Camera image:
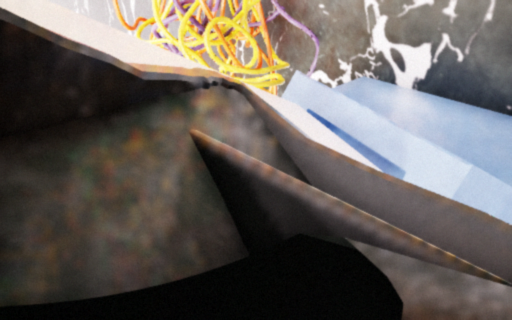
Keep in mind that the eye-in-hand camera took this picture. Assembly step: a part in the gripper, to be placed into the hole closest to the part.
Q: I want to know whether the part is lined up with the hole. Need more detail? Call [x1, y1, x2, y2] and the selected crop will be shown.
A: [190, 10, 500, 320]
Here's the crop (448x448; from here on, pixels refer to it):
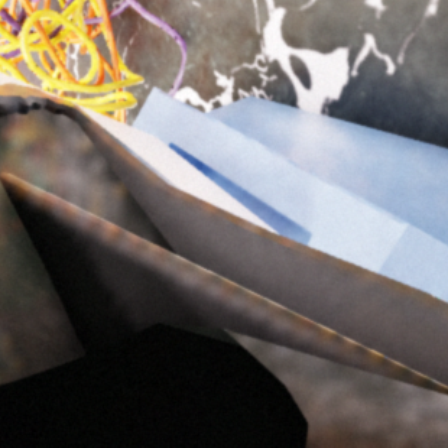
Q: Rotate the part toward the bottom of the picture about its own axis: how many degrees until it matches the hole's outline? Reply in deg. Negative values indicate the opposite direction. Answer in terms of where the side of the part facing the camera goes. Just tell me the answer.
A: -3
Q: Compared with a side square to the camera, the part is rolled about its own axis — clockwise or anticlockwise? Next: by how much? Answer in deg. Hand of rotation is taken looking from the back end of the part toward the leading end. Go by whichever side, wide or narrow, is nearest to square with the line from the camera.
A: Clockwise, 21°
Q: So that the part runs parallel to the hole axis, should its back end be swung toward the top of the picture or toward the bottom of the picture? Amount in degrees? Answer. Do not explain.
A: Up, 4°
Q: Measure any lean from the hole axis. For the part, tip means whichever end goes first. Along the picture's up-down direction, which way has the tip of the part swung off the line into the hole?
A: Upward
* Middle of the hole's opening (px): (175, 277)
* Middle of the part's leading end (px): (161, 273)
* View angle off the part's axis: 52°
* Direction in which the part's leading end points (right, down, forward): [0.81, 0.26, 0.52]
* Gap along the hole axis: 3.6 mm
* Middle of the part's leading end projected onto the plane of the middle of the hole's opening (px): (174, 278)
